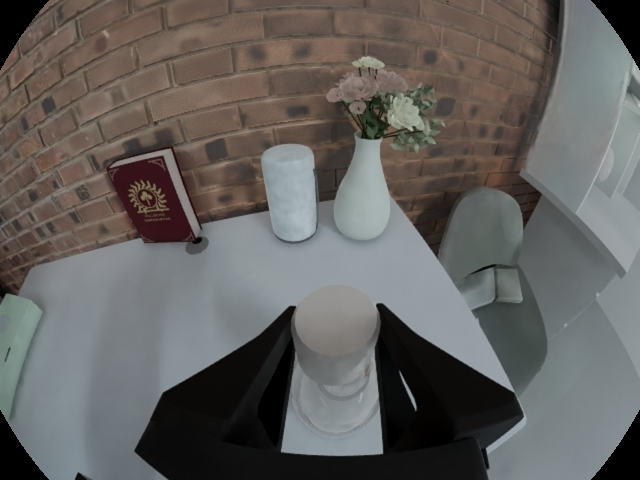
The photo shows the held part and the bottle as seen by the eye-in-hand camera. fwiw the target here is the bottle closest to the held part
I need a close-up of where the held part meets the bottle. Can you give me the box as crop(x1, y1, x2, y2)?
crop(260, 280, 420, 440)
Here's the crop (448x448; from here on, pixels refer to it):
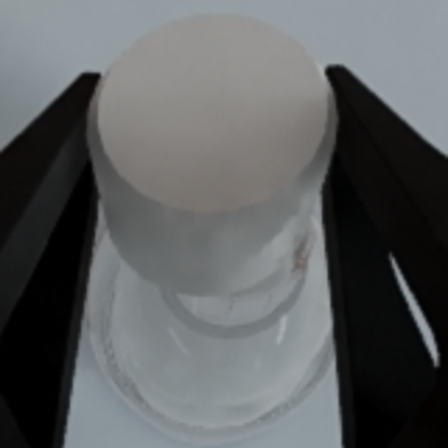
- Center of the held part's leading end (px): (208, 195)
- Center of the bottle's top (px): (240, 231)
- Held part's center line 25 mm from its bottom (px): (212, 121)
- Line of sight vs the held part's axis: 26°
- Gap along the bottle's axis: 30 mm
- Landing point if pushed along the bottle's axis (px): (204, 244)
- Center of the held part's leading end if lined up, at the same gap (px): (251, 179)
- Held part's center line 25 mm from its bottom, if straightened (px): (213, 133)

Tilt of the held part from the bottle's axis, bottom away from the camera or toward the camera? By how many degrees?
Toward, 5°

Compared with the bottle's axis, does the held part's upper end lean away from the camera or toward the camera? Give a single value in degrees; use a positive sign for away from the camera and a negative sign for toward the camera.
+5

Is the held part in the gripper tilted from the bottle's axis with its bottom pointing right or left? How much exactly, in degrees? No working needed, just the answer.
Right, 1°

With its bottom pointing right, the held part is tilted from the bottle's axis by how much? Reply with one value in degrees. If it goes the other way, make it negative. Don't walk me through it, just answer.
+1

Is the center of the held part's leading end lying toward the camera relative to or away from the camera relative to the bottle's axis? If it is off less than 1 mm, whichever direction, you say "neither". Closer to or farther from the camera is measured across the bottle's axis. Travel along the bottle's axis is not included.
Toward

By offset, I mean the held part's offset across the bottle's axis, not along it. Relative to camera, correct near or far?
Far
